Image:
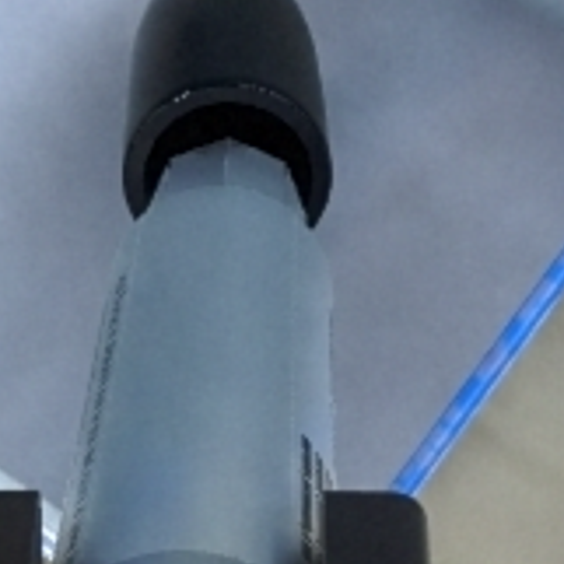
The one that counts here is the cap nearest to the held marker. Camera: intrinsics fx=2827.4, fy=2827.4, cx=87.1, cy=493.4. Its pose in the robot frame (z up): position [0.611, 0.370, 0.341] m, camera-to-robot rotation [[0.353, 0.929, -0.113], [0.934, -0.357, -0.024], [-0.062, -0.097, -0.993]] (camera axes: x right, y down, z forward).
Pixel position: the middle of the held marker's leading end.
[226, 215]

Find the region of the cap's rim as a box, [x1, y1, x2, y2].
[143, 101, 312, 254]

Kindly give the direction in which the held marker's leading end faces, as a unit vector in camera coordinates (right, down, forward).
[0.07, -0.39, 0.92]

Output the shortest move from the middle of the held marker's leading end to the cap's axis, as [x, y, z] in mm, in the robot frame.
[0.2, 0.2, -0.1]

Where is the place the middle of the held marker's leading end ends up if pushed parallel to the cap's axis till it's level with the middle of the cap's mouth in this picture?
[225, 179]

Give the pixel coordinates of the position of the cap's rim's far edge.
[230, 256]

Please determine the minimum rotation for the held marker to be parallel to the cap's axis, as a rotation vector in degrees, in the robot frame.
[2, 10, 1]

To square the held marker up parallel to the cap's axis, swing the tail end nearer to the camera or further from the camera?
further

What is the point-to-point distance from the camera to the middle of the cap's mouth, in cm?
29.9 cm

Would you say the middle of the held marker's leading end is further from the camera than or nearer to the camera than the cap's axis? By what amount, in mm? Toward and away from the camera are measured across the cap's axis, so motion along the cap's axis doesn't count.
nearer, 0.1 mm

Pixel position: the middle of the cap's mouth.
[227, 180]

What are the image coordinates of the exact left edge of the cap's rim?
[142, 183]

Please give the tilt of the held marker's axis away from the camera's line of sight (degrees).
17.2 degrees
